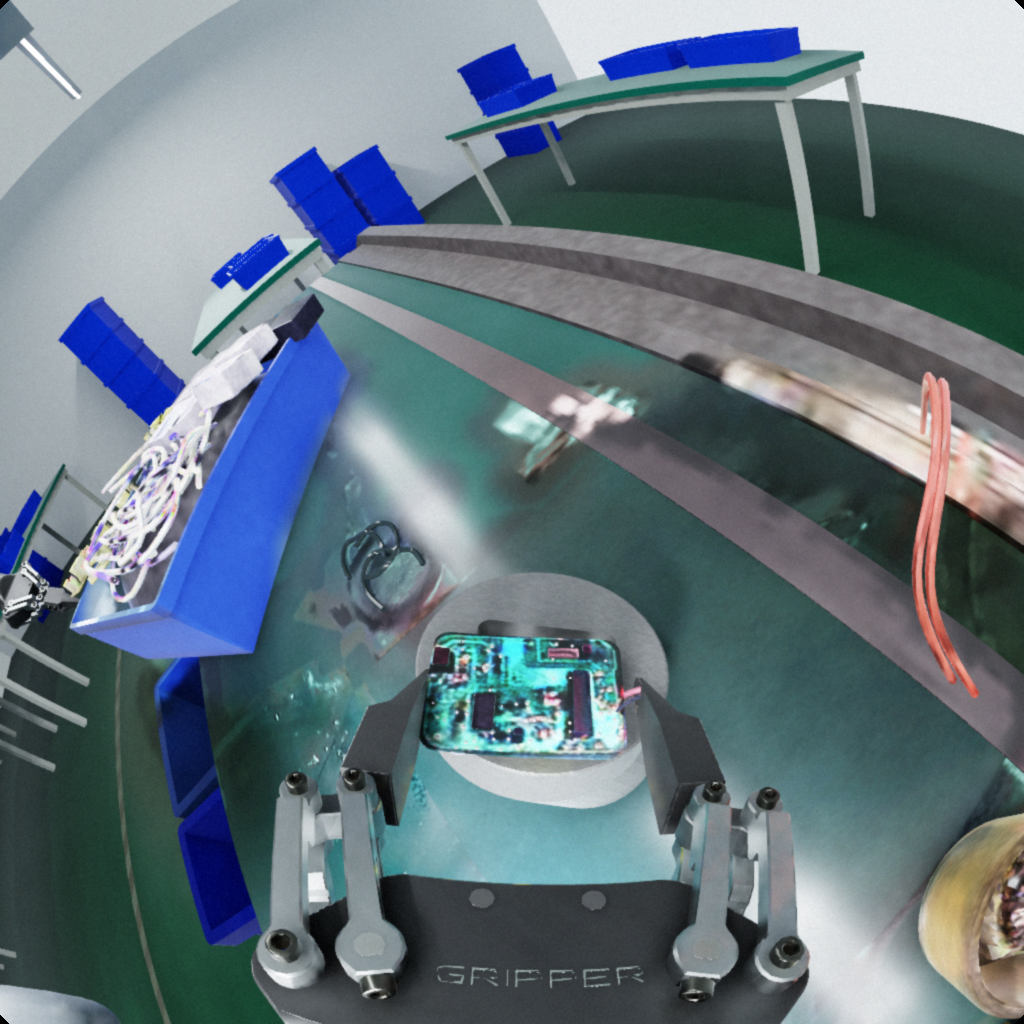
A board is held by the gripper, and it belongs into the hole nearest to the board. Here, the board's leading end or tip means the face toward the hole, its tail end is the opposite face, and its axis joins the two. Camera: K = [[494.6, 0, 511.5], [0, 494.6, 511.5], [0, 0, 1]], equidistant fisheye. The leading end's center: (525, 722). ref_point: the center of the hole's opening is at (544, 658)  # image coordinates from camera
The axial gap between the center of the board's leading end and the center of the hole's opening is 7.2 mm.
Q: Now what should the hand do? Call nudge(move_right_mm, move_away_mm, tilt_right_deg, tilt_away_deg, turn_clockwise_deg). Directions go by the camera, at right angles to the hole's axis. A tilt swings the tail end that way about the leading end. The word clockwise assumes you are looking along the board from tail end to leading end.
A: nudge(3.8, 34.8, 0, 7, 0)
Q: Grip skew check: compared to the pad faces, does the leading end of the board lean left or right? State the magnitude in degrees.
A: 0°
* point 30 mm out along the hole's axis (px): (550, 609)
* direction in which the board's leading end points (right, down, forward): [-0.02, 0.73, 0.68]
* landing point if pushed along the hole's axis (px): (524, 732)
